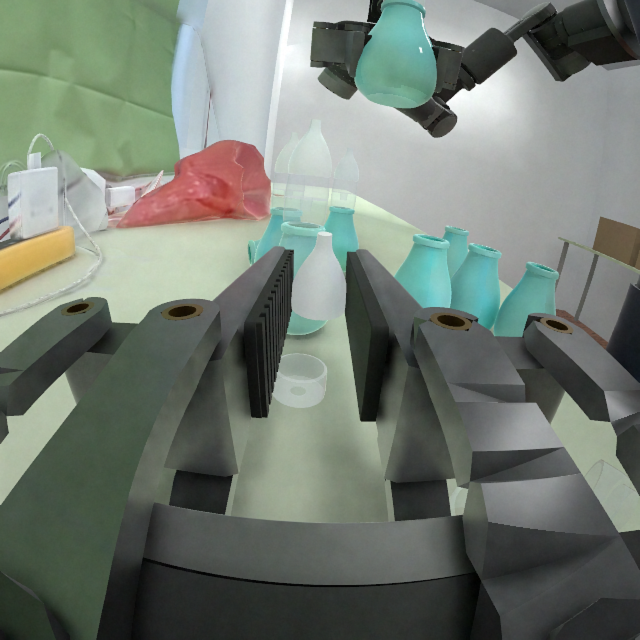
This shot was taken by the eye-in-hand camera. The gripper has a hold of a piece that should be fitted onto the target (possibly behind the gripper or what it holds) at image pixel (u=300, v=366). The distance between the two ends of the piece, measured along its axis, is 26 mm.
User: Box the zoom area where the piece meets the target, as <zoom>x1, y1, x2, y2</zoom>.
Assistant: <zoom>140, 200, 380, 440</zoom>
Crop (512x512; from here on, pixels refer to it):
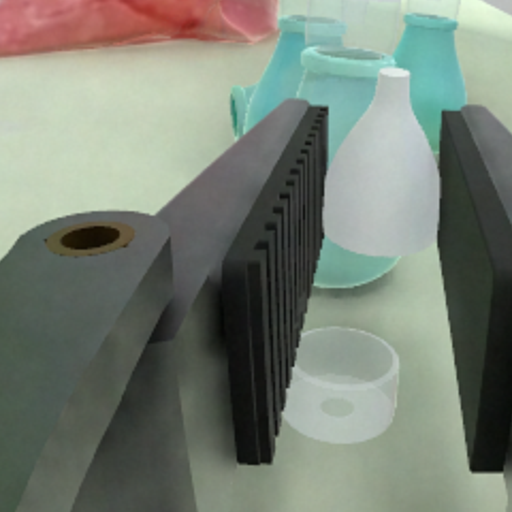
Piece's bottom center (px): [379, 225]
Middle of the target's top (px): [342, 355]
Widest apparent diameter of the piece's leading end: 121 px
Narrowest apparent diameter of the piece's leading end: 60 px
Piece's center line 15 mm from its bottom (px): [388, 140]
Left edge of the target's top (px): [285, 348]
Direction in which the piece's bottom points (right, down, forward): [-0.09, 0.84, 0.53]
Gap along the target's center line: 20.8 mm
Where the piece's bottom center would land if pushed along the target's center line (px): [366, 334]
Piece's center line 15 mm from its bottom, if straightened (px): [390, 136]

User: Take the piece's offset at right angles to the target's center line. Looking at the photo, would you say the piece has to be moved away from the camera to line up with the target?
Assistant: No

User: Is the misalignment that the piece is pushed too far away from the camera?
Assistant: Yes

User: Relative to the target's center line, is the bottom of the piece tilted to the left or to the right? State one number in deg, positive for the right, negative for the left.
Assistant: 1

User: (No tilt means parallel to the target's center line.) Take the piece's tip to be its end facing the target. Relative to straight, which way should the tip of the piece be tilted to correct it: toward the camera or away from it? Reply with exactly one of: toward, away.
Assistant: toward
